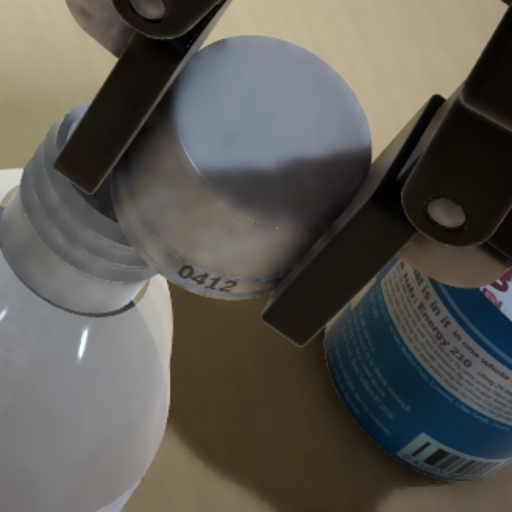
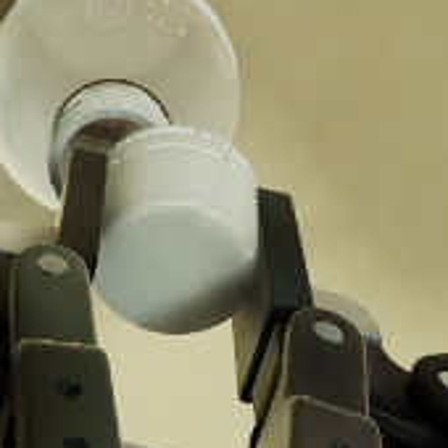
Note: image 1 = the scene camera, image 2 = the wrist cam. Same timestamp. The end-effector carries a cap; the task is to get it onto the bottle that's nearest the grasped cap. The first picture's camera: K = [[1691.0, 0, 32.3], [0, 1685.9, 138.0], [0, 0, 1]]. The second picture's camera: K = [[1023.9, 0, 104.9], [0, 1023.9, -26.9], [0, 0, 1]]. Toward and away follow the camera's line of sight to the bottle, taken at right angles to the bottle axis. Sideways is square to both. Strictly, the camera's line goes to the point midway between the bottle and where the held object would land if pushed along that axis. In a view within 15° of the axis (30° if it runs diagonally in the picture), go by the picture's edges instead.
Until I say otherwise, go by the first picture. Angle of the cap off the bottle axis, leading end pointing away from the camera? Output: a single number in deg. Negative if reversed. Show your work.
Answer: If it were straight, the cap would be seen about 49° from end-on
It's seen about 33° from end-on
Its back end leans 49 - 33 = 16° toward the camera, so its leading end points away from the camera
Final answer: 16
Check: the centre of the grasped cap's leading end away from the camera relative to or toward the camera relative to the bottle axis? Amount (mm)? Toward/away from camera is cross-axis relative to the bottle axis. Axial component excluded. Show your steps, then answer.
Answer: The first picture: leading end at [215, 198], bottle at [132, 165]
The second picture: leading end at [174, 194], bottle at [112, 169]
Let g be the gap along the axis, d the offset away from the first picture's camera, and s the offset to the right in the first picture
s ≈ 12.6 mm
In the first picture it looks 3.2 mm out along the axis: 0.75 g + 0.67 d - 0.02 s = 3.2
In the second picture it looks 5.0 mm out along the axis: 0.33 g - 0.91 d + 0.26 s = 5.0
Solving: g = 4.8 mm, d = -0.2 mm
Final answer: toward, 0.2 mm
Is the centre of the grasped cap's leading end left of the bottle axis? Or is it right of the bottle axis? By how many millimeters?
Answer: right, 12.6 mm
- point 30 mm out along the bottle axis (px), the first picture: [228, 34]
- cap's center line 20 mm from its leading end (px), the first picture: [265, 136]
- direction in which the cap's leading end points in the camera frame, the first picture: [-0.25, 0.46, 0.85]
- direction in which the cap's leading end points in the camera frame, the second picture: [0.08, -0.40, 0.91]
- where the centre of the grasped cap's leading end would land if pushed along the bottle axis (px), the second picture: [173, 185]
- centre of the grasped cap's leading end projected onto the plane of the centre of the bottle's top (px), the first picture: [199, 217]
